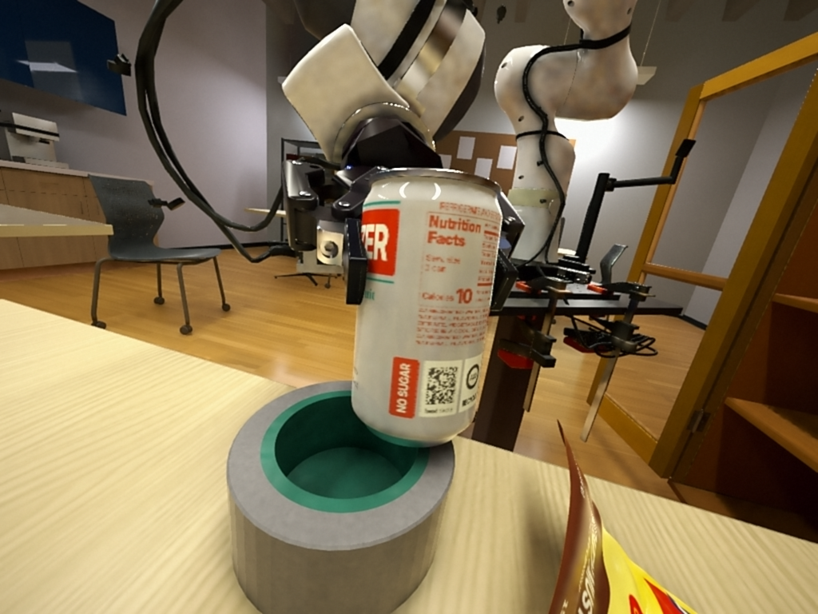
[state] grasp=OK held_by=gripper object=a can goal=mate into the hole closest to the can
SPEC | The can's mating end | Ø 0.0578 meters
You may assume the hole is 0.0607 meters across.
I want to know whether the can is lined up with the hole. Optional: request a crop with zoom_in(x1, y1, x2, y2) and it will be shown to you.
zoom_in(230, 100, 680, 550)
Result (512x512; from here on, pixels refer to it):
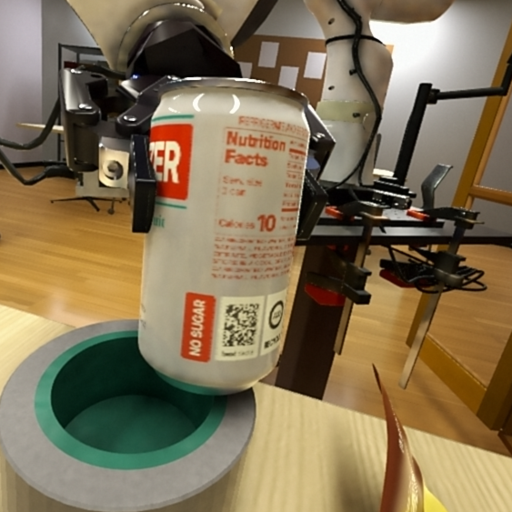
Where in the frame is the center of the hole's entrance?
(136, 382)
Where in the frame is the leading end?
(206, 361)
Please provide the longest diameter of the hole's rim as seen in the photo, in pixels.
164
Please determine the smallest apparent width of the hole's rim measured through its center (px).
116
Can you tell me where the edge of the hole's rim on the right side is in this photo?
(214, 391)
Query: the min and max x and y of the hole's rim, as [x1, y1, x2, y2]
[51, 336, 214, 453]
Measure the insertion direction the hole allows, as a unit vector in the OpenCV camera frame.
[-0.13, 0.95, 0.29]
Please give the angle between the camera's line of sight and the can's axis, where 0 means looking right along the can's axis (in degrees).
60
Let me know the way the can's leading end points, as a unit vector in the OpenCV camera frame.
[-0.09, 0.98, 0.17]
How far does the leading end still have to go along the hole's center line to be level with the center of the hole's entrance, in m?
0.0043 m
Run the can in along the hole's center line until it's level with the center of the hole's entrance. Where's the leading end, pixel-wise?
(205, 370)
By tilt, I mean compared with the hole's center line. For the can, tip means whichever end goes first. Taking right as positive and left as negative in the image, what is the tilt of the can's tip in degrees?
3°
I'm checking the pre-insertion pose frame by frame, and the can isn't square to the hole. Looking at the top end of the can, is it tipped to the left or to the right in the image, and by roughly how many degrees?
To the left, about 3°
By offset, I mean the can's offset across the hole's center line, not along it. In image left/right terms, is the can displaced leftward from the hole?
No
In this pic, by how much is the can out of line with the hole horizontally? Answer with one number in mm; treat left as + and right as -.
-27.0 mm
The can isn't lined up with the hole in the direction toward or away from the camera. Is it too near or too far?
Too far
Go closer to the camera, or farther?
Closer.
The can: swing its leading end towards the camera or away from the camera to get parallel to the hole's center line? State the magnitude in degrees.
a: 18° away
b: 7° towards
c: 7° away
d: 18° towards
c
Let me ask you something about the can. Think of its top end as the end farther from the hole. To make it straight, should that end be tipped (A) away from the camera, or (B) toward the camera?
B
